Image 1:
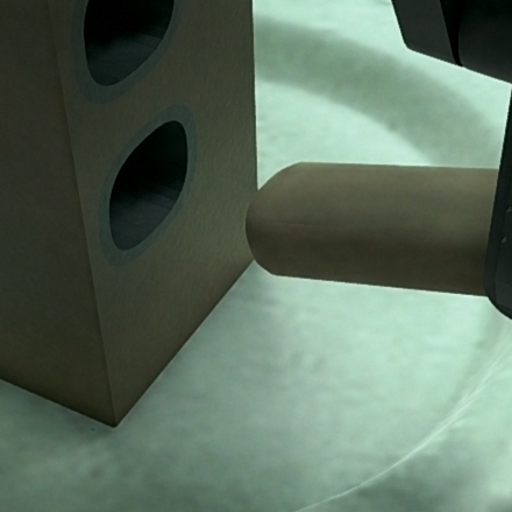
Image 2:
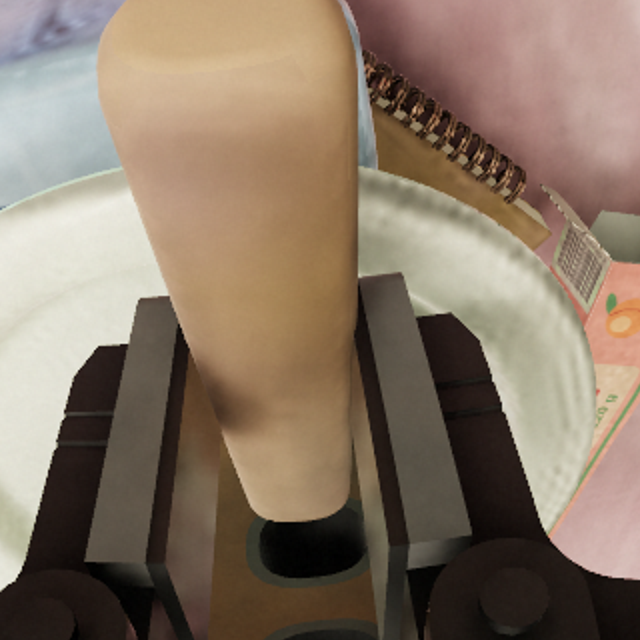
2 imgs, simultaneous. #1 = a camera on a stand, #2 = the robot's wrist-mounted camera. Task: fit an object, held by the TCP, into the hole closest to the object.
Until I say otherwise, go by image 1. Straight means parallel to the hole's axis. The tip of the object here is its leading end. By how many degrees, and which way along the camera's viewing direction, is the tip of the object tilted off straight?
15.9° away from the camera
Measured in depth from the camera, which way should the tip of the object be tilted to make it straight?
Toward the camera
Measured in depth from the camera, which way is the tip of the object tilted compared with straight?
Away from the camera
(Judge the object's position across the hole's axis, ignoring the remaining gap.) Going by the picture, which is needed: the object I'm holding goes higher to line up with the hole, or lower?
lower
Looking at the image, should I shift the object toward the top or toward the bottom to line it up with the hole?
Shift it toward the bottom of the image.
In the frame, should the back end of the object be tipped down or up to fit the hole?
down
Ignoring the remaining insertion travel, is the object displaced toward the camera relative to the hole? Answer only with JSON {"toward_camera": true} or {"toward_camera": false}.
{"toward_camera": true}
